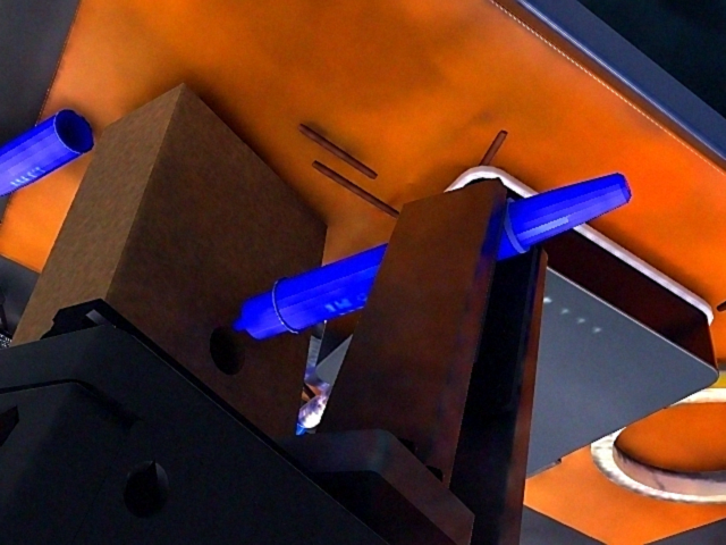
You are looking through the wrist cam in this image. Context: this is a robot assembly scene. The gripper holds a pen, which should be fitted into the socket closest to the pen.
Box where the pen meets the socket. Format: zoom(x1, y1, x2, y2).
zoom(150, 230, 350, 430)
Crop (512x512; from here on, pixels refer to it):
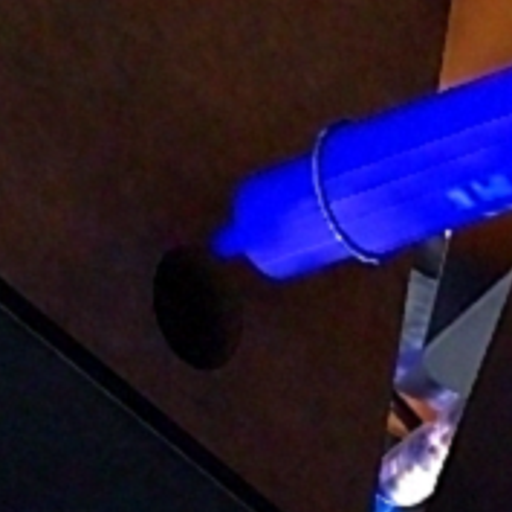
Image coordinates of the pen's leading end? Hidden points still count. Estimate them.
(214, 246)
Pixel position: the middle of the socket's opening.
(199, 305)
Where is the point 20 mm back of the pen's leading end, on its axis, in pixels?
(357, 195)
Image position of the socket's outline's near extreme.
(156, 320)
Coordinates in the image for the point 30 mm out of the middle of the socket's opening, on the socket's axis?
(419, 239)
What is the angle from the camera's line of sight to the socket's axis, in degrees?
49
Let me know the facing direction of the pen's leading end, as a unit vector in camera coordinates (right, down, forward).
[-0.83, 0.30, 0.47]
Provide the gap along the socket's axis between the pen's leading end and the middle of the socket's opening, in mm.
2
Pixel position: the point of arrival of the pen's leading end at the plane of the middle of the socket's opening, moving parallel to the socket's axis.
(201, 250)
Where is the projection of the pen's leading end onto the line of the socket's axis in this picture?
(212, 301)
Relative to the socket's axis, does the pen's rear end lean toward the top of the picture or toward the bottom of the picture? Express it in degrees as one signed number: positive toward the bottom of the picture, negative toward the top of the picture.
-1
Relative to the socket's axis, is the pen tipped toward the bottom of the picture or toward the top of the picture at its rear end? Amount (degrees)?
1° up
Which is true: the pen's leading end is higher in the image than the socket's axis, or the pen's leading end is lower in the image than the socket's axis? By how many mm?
6 mm higher
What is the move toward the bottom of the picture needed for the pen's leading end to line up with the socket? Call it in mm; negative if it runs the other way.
6
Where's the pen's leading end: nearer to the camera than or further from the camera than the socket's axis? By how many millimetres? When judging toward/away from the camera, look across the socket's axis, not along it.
3 mm further
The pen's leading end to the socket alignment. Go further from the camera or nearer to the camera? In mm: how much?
3 mm nearer
